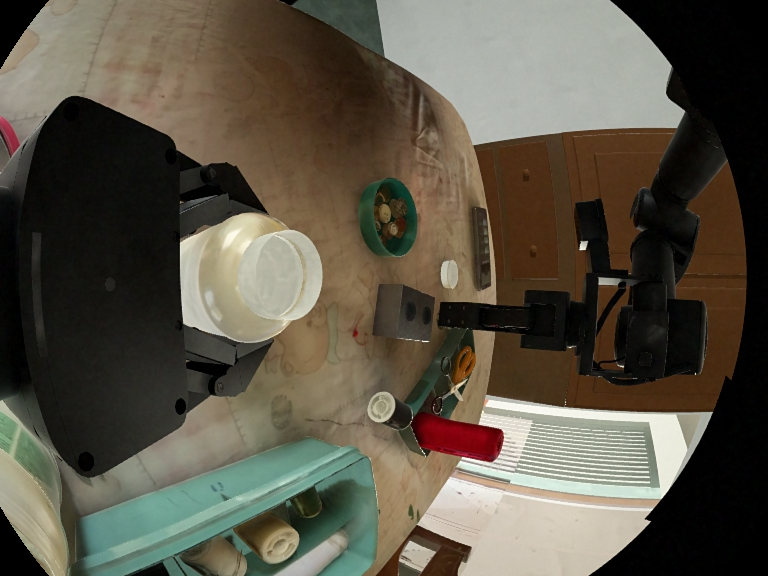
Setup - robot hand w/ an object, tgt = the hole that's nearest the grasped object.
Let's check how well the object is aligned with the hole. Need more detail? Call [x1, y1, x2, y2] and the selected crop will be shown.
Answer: [380, 280, 480, 380]
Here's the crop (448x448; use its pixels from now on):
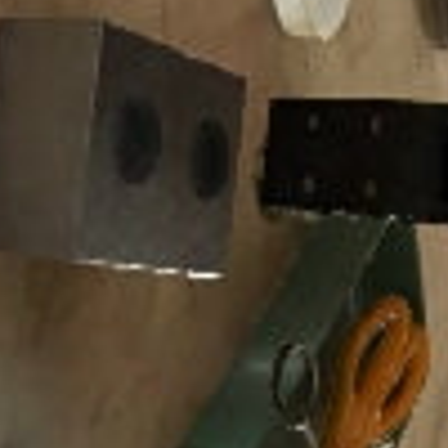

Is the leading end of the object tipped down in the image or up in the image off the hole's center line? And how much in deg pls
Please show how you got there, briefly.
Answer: Leading end at (268, 184)
10 mm back along its center line: (305, 180)
If it were straight, that would be at (304, 186)
The difference has a component of 6.0 px up in the image
At about 4.03 px/mm, that's 6.0 / 4.03 = 1.5 mm
Its tail end leans asin(1.5 / 10) = 9° that way, so its leading end points down in the image
So: down, 9°

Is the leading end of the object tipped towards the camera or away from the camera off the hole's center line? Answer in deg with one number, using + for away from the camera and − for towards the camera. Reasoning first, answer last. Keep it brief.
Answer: If it were straight, the object would be seen about 65° from end-on
It's seen about 69° from end-on
Its tail end leans 69 - 65 = 4° away from the camera, so its leading end points towards the camera
So: -4
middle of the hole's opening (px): (210, 159)
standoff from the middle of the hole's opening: 17.2 mm
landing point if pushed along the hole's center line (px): (207, 180)
